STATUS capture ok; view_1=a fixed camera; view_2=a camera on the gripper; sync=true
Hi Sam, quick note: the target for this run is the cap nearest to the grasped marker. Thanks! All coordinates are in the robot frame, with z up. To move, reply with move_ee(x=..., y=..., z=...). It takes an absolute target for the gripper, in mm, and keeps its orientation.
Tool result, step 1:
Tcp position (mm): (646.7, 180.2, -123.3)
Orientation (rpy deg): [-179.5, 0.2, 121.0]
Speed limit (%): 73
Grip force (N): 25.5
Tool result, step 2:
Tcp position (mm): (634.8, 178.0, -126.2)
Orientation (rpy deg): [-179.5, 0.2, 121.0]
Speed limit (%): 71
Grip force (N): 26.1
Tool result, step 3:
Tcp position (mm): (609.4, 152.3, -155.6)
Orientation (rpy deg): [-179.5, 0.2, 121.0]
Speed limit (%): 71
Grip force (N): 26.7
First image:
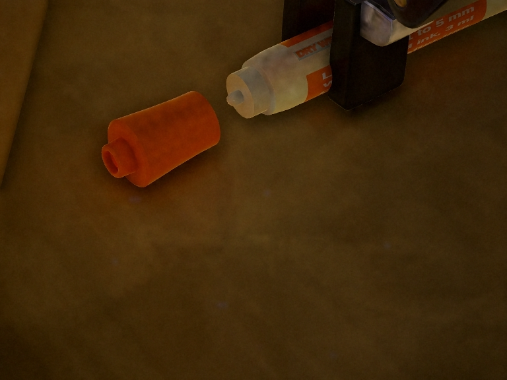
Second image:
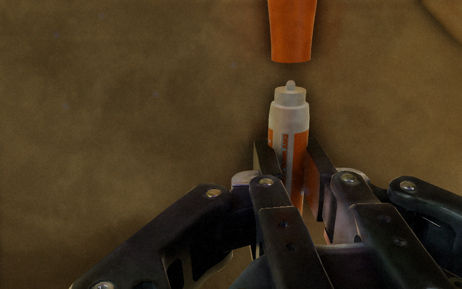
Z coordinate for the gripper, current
-155.6 mm
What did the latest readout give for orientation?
[-179.5, 0.2, 121.0]
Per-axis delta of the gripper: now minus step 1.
(-37.3, -27.9, -32.3)
